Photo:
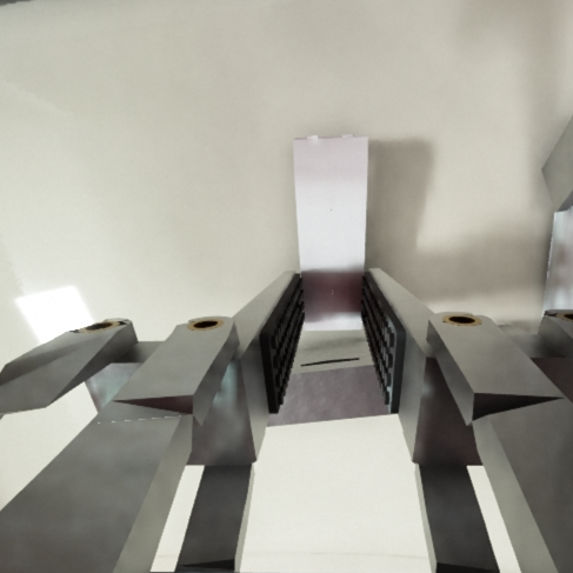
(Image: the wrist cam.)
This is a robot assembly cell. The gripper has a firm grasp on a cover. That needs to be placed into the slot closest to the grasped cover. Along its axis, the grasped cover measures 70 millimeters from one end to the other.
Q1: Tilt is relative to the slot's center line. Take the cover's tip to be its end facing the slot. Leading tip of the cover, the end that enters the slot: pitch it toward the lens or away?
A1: Toward the lens

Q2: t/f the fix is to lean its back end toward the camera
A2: false

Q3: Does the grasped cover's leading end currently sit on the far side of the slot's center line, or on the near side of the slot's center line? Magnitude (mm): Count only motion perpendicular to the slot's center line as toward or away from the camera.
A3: 6.2 mm to the far side

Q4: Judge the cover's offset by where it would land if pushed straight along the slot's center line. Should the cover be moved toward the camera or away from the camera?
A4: toward the camera

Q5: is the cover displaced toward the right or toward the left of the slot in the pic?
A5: toward the right

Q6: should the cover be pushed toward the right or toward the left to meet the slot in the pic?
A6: toward the left

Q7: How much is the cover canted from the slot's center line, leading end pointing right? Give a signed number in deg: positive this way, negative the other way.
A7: -6

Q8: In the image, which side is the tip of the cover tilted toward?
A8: Left
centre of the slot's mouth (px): [329, 361]
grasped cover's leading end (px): [332, 329]
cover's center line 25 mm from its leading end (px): [332, 271]
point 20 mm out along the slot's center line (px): [323, 317]

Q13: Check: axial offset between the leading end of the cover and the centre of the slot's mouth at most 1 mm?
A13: no
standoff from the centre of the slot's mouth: 12.7 mm
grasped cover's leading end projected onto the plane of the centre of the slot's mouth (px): [336, 356]
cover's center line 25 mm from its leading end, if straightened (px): [325, 271]
